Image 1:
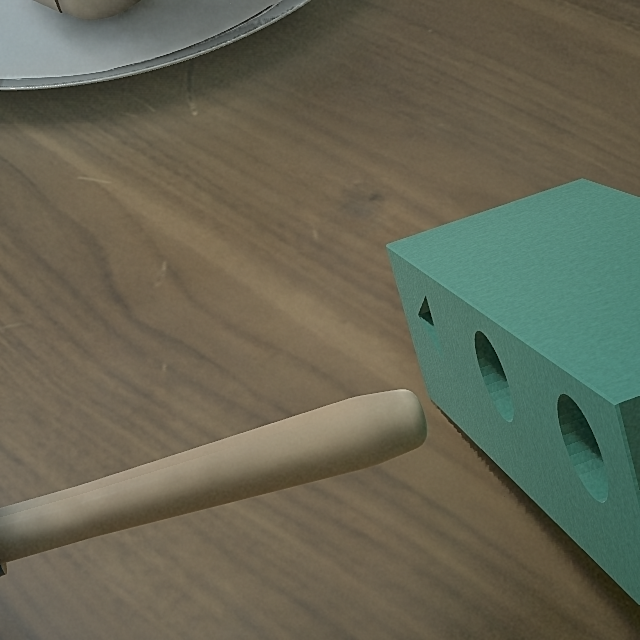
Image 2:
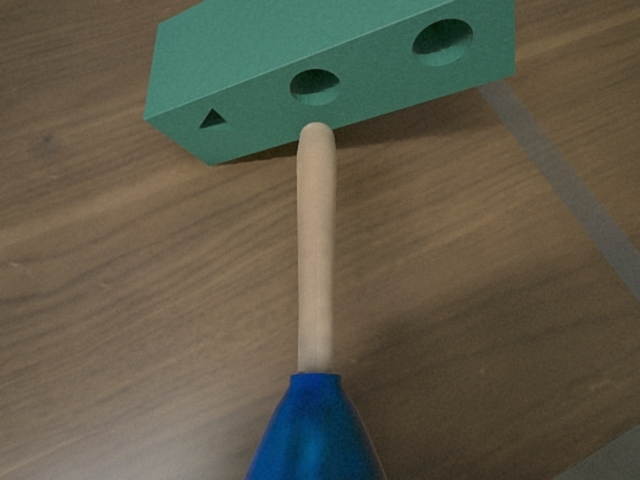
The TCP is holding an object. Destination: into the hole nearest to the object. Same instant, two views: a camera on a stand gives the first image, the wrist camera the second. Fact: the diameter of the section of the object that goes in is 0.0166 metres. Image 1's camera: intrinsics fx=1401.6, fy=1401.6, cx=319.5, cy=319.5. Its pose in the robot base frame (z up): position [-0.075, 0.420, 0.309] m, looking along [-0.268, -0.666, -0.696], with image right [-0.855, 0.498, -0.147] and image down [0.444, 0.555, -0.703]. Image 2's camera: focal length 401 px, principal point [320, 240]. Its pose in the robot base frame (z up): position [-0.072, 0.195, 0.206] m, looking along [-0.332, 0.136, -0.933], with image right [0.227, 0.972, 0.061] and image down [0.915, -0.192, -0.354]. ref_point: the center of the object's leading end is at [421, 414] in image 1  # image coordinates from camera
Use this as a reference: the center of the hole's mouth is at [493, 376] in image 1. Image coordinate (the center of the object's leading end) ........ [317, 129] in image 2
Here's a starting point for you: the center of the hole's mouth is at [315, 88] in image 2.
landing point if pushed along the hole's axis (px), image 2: [316, 94]

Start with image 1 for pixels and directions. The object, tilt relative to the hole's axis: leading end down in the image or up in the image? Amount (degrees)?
3° down
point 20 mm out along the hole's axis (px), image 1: [413, 404]
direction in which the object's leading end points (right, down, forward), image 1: [0.95, -0.27, 0.14]
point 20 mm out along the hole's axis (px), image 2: [316, 126]

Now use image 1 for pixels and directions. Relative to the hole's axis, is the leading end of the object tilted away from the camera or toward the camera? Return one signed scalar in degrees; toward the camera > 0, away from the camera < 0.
-1

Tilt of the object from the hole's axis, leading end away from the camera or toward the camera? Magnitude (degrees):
1° away
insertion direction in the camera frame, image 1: [0.94, -0.32, 0.13]

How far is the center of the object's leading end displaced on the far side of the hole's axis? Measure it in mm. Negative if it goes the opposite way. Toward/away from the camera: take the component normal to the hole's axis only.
3
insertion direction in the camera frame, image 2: [-0.02, -0.94, 0.35]

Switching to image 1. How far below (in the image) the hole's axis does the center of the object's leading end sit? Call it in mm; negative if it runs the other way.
3
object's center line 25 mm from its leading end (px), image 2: [316, 179]
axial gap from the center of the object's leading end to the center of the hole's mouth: 19 mm
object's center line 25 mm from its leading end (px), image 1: [319, 444]
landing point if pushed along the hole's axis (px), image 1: [495, 388]
